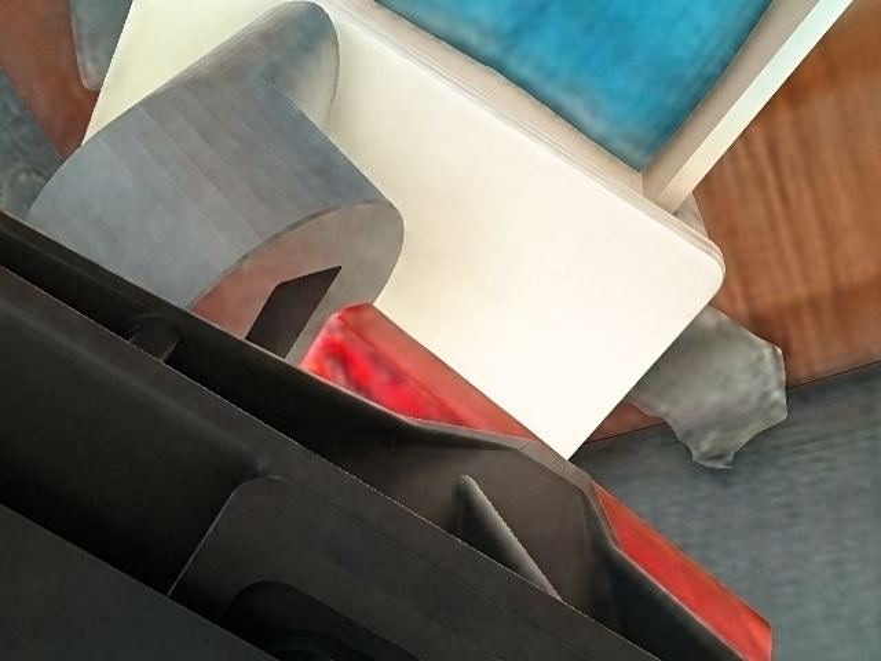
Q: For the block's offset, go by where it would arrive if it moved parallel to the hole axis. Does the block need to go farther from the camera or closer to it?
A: Closer to the camera, by 2.5 mm.

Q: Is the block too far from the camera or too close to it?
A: Too far from the camera, by 2.5 mm.

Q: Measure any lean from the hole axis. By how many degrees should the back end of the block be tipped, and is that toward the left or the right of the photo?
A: 8°, toward the left.

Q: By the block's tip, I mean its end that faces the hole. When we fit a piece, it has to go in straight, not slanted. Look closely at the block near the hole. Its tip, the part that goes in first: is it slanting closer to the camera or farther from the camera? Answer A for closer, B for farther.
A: A

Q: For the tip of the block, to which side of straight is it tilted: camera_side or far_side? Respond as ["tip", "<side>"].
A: ["tip", "camera_side"]
